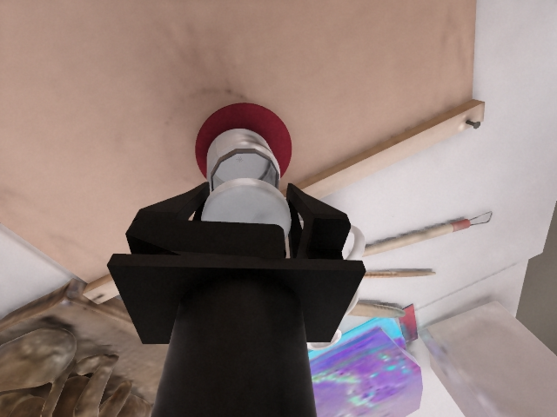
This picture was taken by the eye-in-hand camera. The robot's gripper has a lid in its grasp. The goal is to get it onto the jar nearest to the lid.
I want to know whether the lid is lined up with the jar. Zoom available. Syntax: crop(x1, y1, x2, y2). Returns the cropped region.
crop(140, 120, 320, 300)
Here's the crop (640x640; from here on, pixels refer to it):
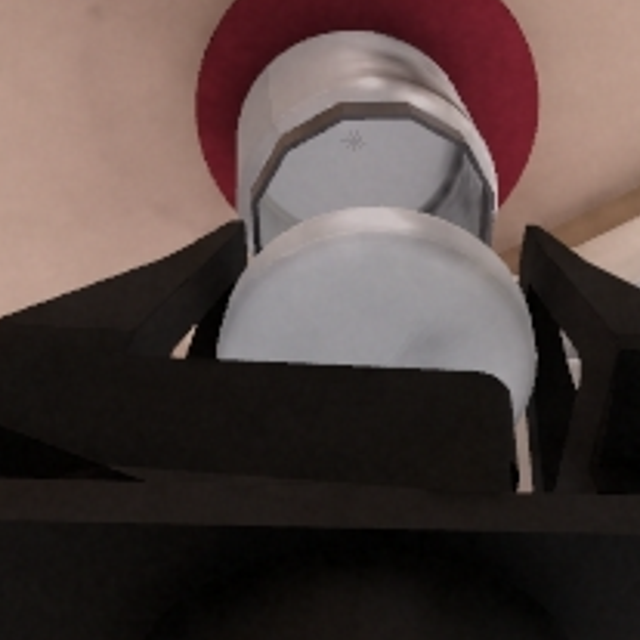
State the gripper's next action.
Swing the lid's rear end 8° to the right and 3° away from the viewer, pivoting on its leading end. Move the lid 5 mm to the right and 10 mm toward the viewer. Then guide it straight on.
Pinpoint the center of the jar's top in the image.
(376, 229)
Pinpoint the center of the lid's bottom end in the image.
(380, 345)
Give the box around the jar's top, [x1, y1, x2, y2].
[250, 112, 494, 330]
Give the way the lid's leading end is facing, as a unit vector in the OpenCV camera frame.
[-0.07, -0.52, 0.85]
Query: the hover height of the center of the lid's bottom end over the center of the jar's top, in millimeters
30 mm
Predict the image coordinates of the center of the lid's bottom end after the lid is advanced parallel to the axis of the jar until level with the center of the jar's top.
(364, 270)
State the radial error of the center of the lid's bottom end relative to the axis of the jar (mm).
11 mm
